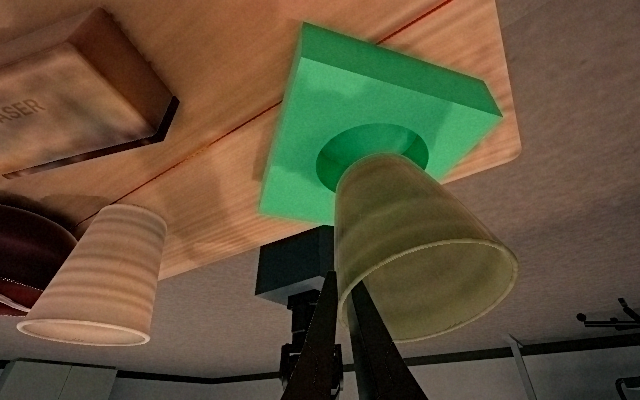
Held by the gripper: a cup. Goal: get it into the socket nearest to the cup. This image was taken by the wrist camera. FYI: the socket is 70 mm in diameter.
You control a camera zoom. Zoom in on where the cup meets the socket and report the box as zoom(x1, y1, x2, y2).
zoom(180, 20, 530, 370)
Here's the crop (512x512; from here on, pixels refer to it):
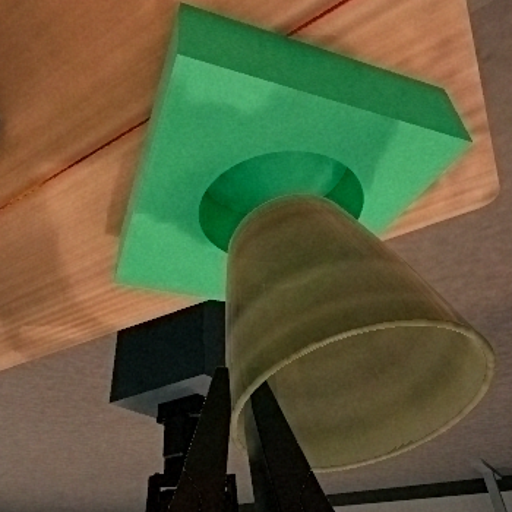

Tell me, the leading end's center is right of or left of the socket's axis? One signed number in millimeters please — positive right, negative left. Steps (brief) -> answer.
Leading end at (287, 244), socket at (279, 214)
Gap along the axis ≈ 8.1 mm
Pushed straight in, it lands at (285, 229)
Its miss has a component of 4.0 px right
Scale that way ≈ 2.31 px/mm
Offset = 4.0 / 2.31 = 1.7 mm
Answer: 1.7

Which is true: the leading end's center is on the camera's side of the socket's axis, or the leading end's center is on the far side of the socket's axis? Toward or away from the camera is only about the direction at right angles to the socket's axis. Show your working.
Leading end at (287, 244), socket at (279, 214)
Gap along the axis ≈ 8.1 mm
Pushed straight in, it lands at (285, 229)
Its miss has a component of 16.0 px away from the camera
Scale that way ≈ 1.46 px/mm
Offset = 16.0 / 1.46 = 11.0 mm
Answer: far side

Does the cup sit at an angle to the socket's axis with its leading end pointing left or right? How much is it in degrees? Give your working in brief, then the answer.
Leading end at (287, 244)
50 mm back along its center line: (325, 330)
If it were straight, that would be at (302, 349)
The difference has a component of 24.7 px right
At about 2.8 px/mm, that's 24.7 / 2.8 = 8.8 mm
Its back end leans asin(8.8 / 50) = 10° that way, so its leading end points left
Answer: 10° left

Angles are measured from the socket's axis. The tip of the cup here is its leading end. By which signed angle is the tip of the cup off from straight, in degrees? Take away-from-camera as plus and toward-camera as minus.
+12°

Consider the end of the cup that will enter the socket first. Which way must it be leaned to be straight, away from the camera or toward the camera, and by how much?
Toward the camera, 12°
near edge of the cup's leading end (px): (278, 195)
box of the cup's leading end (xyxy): [228, 192, 346, 287]
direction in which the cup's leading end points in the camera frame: [-0.13, -0.65, 0.75]
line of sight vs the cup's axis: 42°
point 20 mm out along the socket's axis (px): (284, 251)
